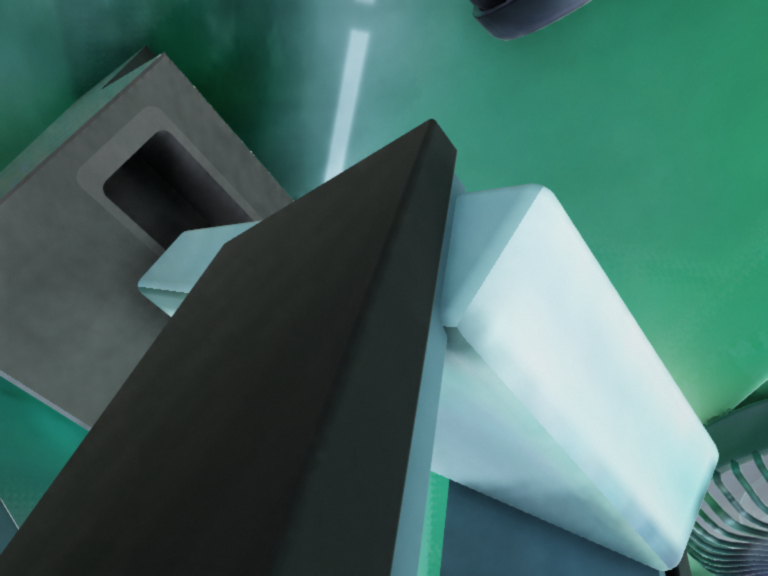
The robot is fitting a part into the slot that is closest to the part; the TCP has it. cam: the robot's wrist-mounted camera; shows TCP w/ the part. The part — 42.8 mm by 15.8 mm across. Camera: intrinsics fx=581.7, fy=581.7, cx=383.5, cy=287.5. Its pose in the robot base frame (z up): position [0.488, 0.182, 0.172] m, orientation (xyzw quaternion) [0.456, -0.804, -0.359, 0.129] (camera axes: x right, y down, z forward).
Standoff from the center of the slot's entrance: 6 mm
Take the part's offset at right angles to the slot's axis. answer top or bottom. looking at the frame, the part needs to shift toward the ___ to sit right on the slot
top
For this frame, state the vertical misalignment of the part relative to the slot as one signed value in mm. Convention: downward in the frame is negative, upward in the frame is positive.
-16 mm
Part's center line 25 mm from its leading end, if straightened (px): [293, 347]
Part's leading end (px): [236, 322]
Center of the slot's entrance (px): [213, 236]
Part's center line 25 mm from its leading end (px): [291, 334]
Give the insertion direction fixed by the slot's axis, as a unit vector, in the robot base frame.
[0.00, 0.82, -0.57]
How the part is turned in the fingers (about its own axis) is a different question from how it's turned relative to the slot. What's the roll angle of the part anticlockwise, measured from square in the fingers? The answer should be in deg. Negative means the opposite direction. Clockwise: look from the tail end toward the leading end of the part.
0
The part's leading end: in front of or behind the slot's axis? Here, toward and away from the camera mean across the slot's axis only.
Behind
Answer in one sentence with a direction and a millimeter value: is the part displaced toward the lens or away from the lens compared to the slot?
It is displaced 9 mm away from the lens.
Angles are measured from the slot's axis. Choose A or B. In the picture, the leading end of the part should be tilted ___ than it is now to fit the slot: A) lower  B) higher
B
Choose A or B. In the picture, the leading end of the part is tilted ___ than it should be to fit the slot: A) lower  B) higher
A
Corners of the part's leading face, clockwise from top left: [184, 227], [322, 352], [283, 407], [131, 286]
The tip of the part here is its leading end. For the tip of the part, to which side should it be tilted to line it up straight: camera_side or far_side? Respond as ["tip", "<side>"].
["tip", "camera_side"]
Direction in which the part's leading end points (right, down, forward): [-0.59, -0.04, 0.80]
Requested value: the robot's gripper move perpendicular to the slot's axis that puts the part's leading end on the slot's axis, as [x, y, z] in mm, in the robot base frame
[14.6, -6.4, -9.2]
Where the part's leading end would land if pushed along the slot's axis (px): [226, 318]
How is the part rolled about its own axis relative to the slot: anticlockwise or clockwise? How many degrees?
0 degrees
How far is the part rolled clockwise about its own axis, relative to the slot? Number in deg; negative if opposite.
0
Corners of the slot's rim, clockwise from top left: [97, 188], [163, 125], [304, 273], [256, 332]
